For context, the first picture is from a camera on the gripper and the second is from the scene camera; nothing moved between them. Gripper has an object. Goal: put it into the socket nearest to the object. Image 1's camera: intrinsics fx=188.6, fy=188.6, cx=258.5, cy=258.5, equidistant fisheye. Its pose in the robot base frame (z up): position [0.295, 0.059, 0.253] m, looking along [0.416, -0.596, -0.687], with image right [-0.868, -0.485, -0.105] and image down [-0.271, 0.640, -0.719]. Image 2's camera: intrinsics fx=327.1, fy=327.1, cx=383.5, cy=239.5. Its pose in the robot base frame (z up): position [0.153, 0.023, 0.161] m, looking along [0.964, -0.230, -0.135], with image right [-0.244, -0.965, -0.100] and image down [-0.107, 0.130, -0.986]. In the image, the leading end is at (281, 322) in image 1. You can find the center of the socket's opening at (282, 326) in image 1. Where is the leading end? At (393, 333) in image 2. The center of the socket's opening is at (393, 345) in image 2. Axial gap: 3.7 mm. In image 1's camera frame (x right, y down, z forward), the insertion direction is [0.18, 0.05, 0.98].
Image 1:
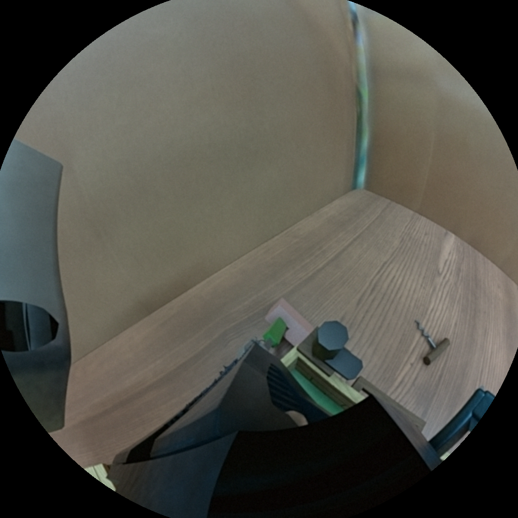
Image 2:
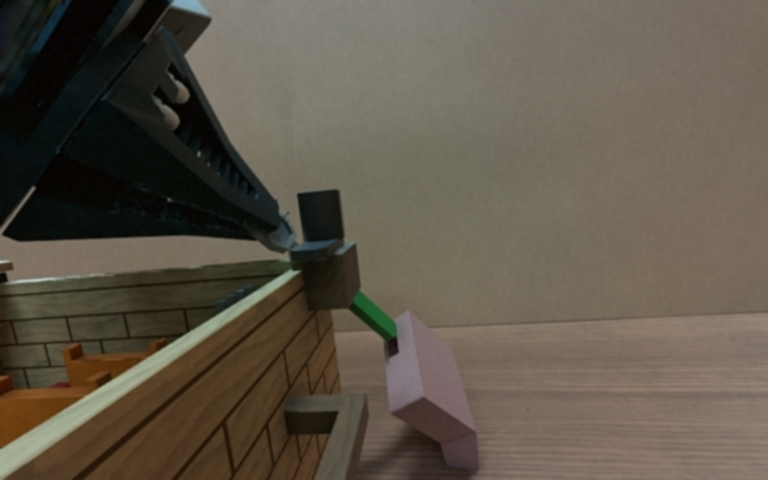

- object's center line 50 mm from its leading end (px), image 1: (272, 336)
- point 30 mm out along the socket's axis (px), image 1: (280, 336)
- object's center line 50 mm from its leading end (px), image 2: (335, 283)
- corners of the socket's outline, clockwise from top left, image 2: (387, 339), (396, 334), (399, 352), (389, 358)
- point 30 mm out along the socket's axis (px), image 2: (359, 320)
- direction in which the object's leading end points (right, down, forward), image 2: [0.64, 0.66, 0.40]
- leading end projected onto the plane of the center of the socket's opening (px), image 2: (396, 336)
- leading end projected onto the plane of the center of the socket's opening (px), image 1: (281, 321)
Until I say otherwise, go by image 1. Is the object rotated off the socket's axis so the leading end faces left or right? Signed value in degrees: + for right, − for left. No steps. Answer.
+4
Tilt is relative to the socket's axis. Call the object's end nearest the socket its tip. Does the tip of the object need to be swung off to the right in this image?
No.
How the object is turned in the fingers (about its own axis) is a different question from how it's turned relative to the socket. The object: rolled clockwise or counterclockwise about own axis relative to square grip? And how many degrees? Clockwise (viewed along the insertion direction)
clockwise, 7 degrees
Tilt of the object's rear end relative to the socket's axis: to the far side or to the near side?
near side
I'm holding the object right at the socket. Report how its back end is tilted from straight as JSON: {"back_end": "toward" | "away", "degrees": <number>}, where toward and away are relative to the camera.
{"back_end": "toward", "degrees": 3}
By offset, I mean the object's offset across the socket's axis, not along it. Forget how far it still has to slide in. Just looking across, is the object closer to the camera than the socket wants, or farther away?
closer
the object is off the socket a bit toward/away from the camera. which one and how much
toward, 5.7 mm
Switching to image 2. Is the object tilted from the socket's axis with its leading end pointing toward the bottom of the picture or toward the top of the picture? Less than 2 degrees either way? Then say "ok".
down
